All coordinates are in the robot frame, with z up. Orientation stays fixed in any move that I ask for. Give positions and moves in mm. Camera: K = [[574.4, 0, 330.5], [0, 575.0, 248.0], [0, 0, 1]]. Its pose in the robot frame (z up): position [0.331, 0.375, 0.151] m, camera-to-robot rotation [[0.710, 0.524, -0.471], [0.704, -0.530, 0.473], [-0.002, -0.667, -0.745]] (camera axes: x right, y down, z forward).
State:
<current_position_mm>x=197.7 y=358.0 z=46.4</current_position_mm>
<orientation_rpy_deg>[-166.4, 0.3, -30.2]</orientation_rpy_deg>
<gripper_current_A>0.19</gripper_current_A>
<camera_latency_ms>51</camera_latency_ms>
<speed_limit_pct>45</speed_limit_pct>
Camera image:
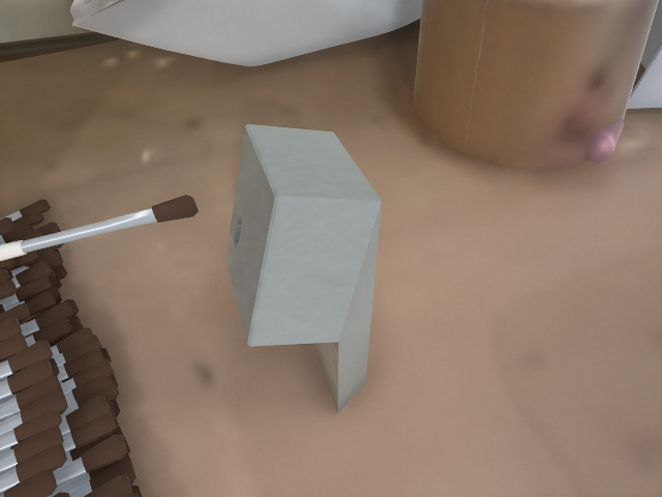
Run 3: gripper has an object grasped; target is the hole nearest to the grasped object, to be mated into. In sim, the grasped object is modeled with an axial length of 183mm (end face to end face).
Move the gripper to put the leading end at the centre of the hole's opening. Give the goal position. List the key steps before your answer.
Now at x=197.7 y=358.0 z=46.4
Move by x=12.3 y=2.7 z=-2.5
x: 197.7 + 12.3 = 210.0
y: 358.0 + 2.7 = 360.7
z: 46.4 - 2.5 = 43.9
Answer: x=210.0 y=360.7 z=43.9
